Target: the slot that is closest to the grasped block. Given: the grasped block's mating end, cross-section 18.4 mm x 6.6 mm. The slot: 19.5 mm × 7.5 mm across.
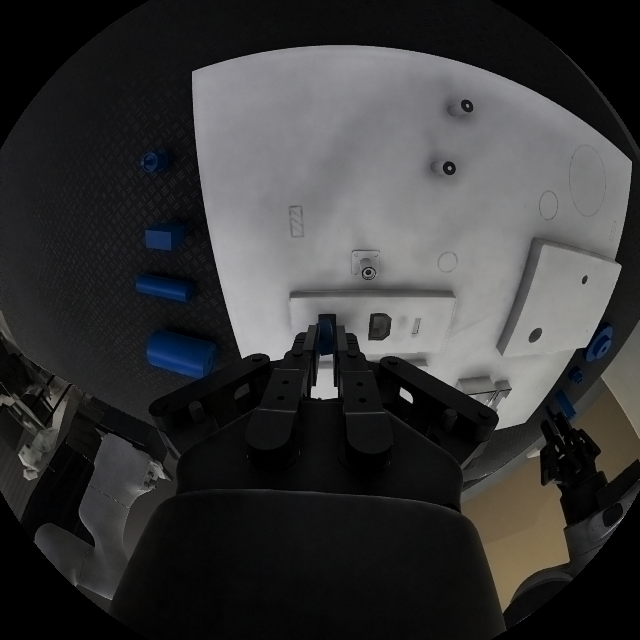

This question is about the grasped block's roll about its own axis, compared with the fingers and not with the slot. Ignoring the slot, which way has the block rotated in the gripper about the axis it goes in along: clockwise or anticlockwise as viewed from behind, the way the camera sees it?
anticlockwise
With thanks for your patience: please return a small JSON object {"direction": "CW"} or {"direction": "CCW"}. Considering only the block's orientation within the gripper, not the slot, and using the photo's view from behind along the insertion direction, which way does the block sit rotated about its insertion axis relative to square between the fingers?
{"direction": "CCW"}
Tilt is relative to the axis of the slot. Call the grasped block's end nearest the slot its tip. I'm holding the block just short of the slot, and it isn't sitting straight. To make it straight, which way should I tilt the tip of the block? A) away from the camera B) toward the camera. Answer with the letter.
B
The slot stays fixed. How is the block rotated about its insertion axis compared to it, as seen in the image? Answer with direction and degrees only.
counterclockwise 11.3 degrees
